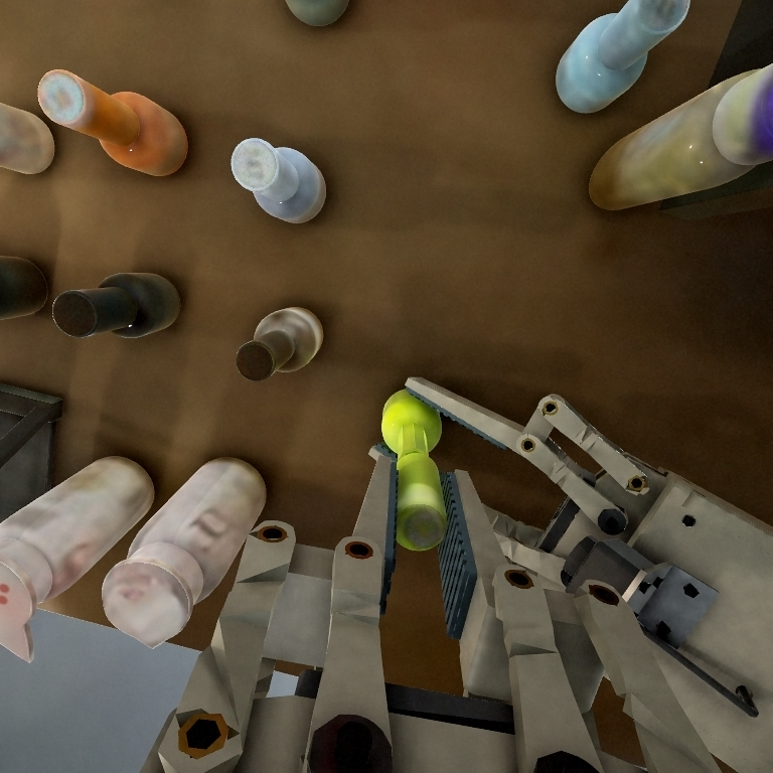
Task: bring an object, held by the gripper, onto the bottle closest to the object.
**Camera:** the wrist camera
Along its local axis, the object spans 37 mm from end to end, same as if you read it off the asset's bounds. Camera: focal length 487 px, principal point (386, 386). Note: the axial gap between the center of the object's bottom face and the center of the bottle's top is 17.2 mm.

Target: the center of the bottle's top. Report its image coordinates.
(413, 462)

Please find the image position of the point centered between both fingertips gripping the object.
(417, 494)

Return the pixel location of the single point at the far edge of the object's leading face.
(416, 493)

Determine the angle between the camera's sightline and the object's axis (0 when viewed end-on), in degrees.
25°

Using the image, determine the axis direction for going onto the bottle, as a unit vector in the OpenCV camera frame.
[0.04, -0.25, 0.97]

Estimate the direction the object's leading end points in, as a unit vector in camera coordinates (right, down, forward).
[0.03, -0.26, 0.96]

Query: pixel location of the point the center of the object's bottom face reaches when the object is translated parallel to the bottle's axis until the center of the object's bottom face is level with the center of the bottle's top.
(414, 455)

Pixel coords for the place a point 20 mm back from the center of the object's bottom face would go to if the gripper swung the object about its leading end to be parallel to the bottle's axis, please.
(417, 498)

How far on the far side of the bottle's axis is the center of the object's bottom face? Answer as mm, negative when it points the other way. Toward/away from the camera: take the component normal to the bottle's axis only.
-3.1

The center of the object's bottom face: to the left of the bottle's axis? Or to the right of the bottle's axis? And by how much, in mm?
right, 0.6 mm
